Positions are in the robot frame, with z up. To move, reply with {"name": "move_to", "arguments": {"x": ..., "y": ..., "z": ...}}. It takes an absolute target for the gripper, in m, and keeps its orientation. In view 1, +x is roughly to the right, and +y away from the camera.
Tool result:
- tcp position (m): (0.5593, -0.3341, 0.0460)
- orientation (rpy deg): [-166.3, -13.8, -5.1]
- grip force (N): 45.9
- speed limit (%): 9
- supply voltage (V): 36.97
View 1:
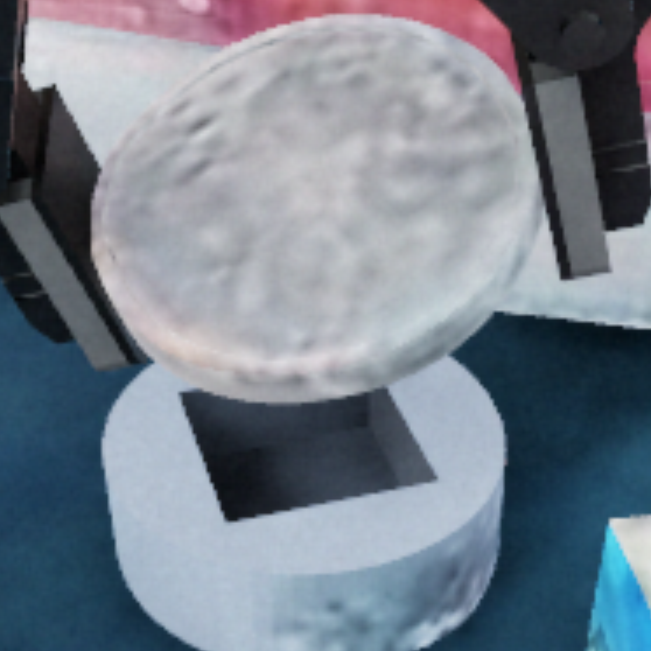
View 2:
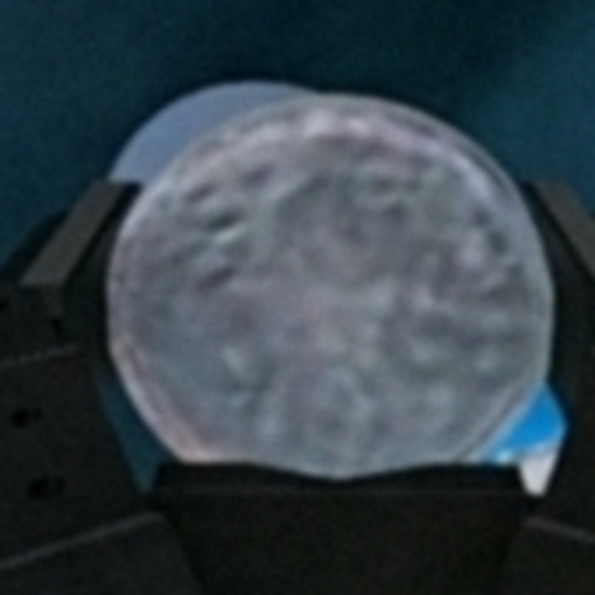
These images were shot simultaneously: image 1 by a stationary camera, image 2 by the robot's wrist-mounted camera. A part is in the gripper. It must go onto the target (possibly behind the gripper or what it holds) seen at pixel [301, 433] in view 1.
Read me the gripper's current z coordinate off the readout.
0.0460 m

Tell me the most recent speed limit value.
9%

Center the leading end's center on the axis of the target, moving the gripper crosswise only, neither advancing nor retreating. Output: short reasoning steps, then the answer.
Now at (0.5593, -0.3341, 0.0460)
Move by (-0.0027, -0.0005, 0.0000)
x: 0.5593 - 0.0027 = 0.5566
y: -0.3341 - 0.0005 = -0.3346
z: 0.0460 + 0.0000 = 0.0460
=> {"name": "move_to", "arguments": {"x": 0.5566, "y": -0.3346, "z": 0.0460}}
